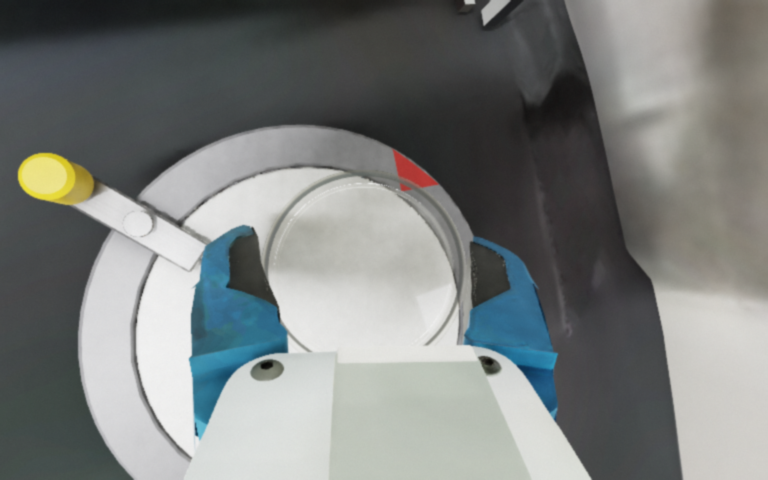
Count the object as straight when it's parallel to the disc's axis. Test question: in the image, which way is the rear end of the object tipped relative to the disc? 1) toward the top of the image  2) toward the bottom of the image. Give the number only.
1

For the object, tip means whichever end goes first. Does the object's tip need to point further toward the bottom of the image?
No

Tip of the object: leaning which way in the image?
Right

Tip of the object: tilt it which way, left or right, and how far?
15° to the left

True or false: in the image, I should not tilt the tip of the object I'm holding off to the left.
False

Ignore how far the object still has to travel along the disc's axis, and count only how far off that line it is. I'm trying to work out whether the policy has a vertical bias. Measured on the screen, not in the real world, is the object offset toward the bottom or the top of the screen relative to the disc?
Top

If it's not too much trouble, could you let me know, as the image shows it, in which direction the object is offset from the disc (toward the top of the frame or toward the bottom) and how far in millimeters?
Toward the top of the frame, 31.3 mm

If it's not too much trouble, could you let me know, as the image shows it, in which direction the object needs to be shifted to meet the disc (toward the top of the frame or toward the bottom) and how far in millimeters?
Toward the bottom of the frame, 31.3 mm

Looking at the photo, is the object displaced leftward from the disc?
No
